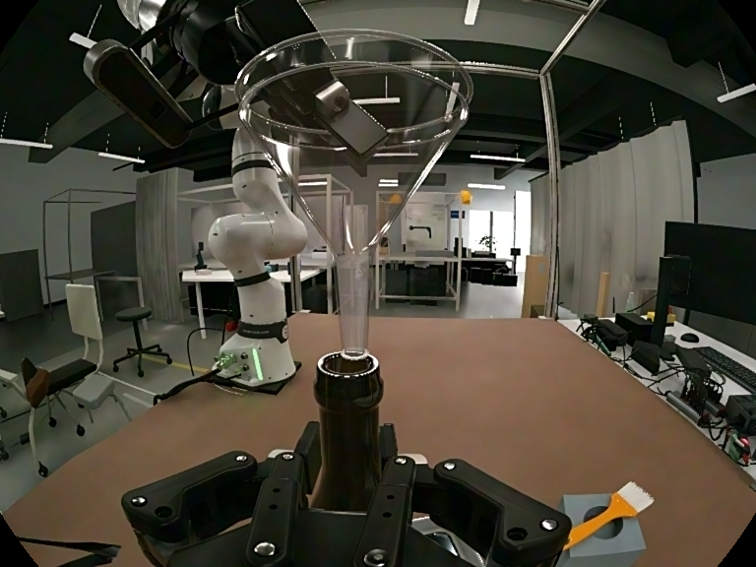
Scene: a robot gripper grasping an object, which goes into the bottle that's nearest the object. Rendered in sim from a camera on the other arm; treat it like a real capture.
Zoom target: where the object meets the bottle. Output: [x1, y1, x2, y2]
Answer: [260, 270, 410, 420]
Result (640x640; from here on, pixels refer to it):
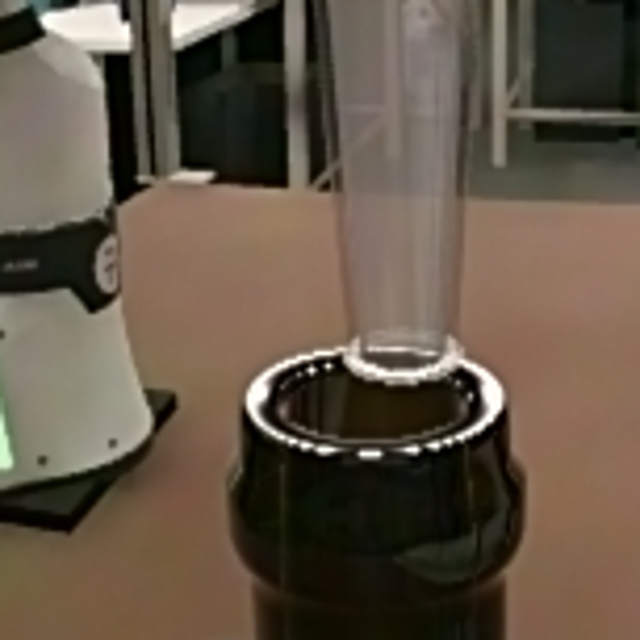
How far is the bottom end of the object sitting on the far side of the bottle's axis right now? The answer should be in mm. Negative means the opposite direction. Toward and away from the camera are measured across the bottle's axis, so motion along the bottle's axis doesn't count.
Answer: -3.7
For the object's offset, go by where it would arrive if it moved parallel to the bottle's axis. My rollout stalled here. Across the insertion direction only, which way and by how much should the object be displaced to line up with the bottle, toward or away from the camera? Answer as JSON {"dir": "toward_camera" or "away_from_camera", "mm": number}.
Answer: {"dir": "away_from_camera", "mm": 3.7}
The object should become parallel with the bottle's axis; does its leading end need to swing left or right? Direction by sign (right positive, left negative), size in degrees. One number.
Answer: 0
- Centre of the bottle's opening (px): (373, 396)
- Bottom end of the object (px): (403, 362)
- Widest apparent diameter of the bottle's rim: 188 px
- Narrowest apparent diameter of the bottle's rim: 77 px
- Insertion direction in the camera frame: [0.00, 0.99, 0.16]
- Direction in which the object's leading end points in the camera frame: [0.00, 0.99, 0.17]
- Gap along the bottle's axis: 5.5 mm
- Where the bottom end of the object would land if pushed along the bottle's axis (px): (404, 410)
